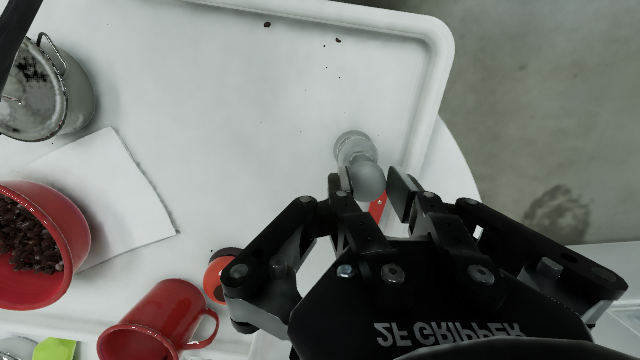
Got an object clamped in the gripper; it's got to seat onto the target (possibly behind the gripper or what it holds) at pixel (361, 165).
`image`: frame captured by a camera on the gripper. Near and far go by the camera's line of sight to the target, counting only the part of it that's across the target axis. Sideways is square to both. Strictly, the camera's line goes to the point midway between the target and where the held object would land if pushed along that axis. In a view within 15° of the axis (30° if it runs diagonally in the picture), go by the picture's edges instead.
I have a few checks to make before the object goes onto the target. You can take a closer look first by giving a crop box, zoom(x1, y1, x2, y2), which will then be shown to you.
zoom(330, 130, 430, 230)
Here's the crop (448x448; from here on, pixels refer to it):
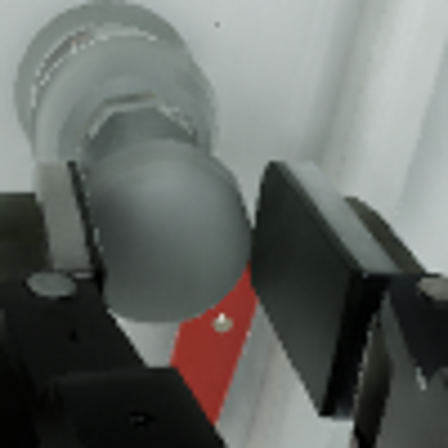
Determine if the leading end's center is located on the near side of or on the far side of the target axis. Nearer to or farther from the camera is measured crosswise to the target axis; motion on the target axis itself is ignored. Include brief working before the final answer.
Leading end at (154, 227), target at (139, 160)
Gap along the axis ≈ 30.7 mm
Pushed straight on, it lands at (131, 177)
Its miss has a component of 12.2 px to the far side
Scale that way ≈ 5.09 px/mm
Offset = 12.2 / 5.09 = 2.4 mm
So: Far side
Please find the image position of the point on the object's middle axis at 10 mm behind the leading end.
(166, 253)
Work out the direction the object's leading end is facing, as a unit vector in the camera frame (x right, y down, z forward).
[-0.02, -0.39, 0.92]
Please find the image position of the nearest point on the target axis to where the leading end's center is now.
(163, 208)
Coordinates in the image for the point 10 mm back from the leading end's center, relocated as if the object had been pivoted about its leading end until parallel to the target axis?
(163, 247)
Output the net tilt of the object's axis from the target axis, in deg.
6 deg
